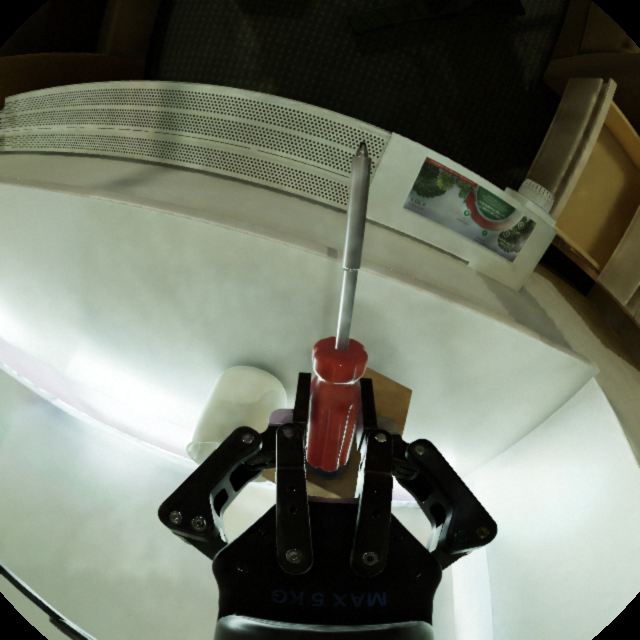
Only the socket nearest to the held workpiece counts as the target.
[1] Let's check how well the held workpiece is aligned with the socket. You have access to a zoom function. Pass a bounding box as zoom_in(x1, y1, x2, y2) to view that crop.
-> zoom_in(270, 330, 470, 530)
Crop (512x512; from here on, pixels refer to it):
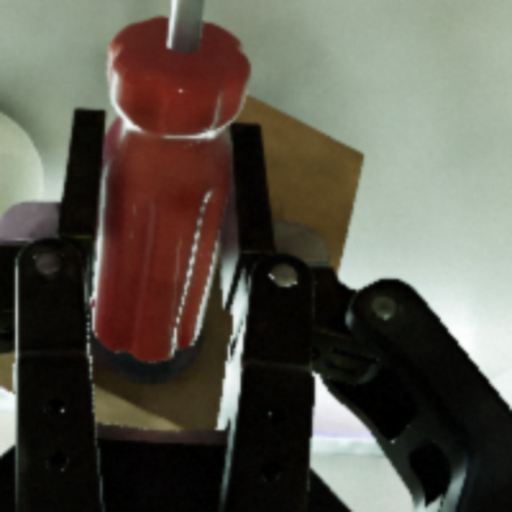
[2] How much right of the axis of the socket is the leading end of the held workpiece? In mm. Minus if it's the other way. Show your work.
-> Leading end at (145, 323), socket at (141, 322)
Gap along the axis ≈ 4.0 mm
Pushed straight in, it lands at (140, 329)
Its miss has a component of 1.3 px left
Scale that way ≈ 3.56 px/mm
Offset = 1.3 / 3.56 = 0.4 mm
Answer: -0.4
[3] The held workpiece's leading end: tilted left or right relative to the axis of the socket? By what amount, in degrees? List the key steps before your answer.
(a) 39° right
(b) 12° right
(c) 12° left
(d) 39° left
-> Leading end at (145, 323)
50 mm back along its center line: (164, 187)
If it were straight, that would be at (218, 233)
The difference has a component of 46.8 px left
At about 4.33 px/mm, that's 46.8 / 4.33 = 10.8 mm
Its rear end leans asin(10.8 / 50) = 12° that way, so its leading end points right
Answer: b
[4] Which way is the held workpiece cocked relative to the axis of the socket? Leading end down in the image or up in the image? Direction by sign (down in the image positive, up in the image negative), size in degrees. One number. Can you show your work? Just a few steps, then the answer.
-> Leading end at (145, 323)
50 mm back along its center line: (164, 187)
If it were straight, that would be at (218, 233)
The difference has a component of 45.5 px up in the image
At about 3.83 px/mm, that's 45.5 / 3.83 = 11.9 mm
Its rear end leans asin(11.9 / 50) = 14° that way, so its leading end points down in the image
Answer: +14
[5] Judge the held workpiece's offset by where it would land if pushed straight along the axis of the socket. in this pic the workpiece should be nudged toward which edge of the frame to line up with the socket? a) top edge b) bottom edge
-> a
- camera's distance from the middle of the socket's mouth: 20.7 cm
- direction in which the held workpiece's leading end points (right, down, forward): [-0.07, 0.90, 0.43]
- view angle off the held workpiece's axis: 38°
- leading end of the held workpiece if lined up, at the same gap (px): (146, 317)
